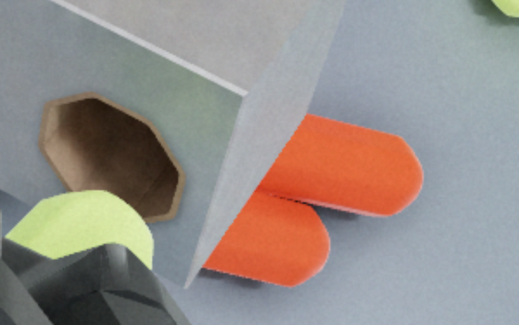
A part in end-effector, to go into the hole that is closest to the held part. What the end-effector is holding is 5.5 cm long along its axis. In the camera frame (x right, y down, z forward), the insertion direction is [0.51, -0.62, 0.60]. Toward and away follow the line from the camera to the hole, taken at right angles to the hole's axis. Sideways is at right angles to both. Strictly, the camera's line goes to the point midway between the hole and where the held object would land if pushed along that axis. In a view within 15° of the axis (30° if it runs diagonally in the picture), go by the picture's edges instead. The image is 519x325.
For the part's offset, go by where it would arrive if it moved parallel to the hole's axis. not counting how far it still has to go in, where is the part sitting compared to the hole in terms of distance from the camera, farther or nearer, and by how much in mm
nearer, 8 mm

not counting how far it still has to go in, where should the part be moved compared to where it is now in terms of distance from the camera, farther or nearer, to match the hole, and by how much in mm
farther, 8 mm

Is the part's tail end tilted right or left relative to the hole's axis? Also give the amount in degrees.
Left, 6°

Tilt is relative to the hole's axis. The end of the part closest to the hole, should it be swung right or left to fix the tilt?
It should be swung left.

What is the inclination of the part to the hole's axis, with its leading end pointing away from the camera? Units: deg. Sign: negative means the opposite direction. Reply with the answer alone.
-13

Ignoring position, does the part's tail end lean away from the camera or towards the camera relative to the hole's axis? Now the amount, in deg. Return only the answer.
Away, 13°
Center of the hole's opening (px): (109, 160)
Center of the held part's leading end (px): (121, 220)
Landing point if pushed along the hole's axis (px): (167, 160)
